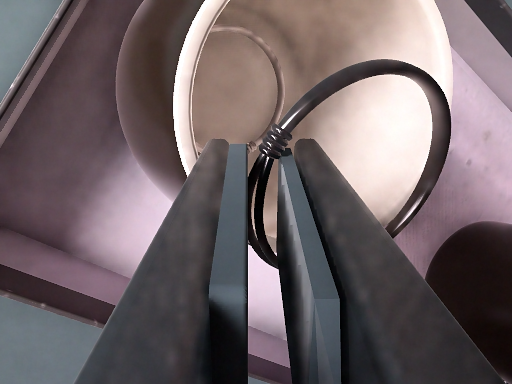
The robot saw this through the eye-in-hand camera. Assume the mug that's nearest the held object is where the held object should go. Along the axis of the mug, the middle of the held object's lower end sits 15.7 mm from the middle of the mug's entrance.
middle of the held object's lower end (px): (344, 178)
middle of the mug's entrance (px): (332, 110)
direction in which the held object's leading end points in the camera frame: [-0.46, -0.50, 0.73]
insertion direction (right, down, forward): [-0.38, -0.27, 0.89]
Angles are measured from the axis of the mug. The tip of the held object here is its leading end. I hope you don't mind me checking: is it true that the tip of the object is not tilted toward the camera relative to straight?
No
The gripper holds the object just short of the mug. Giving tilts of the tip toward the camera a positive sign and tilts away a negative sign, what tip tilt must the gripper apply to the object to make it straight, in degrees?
-11°
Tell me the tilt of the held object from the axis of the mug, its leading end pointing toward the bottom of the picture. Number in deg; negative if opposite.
-13
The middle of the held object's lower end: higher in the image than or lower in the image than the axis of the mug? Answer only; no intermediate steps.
lower
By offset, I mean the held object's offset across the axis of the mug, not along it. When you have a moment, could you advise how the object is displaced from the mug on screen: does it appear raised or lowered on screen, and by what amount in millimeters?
Lowered, 13 mm
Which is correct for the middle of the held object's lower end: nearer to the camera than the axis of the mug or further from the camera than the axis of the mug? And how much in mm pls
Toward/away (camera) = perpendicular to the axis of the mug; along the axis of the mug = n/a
nearer, 3 mm
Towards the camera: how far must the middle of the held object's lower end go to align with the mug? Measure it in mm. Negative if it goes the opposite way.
-3
